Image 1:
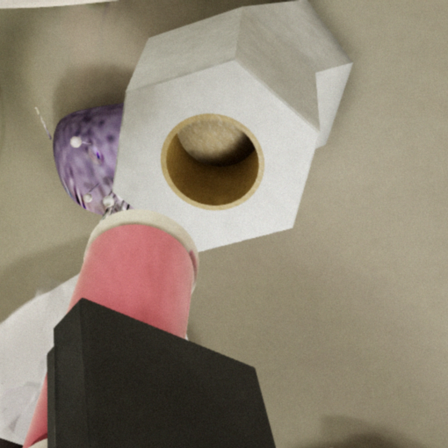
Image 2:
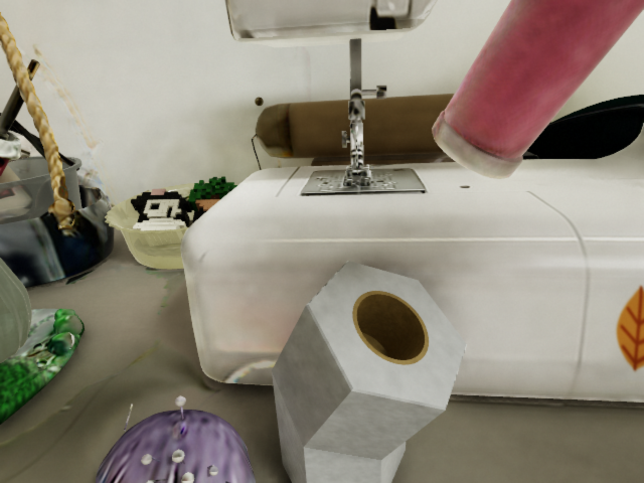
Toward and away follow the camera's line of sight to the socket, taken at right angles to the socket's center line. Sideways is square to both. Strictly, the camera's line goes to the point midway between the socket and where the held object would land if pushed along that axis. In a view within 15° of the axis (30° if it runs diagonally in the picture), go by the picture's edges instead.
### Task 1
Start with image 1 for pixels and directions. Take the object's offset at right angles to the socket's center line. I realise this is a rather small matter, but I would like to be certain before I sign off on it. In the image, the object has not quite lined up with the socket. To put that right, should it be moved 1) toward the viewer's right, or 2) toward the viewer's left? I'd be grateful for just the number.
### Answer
1

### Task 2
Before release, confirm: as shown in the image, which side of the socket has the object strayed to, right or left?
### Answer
Left

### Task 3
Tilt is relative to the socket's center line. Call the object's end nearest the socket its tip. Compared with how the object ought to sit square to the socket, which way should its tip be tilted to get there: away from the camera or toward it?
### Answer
Away from the camera

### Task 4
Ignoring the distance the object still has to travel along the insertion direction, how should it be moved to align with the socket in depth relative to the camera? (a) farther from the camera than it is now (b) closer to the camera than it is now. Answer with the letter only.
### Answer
a

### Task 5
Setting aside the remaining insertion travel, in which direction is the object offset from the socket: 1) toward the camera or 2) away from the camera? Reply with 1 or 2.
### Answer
1

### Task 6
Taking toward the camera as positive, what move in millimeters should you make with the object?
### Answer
-5.6 mm
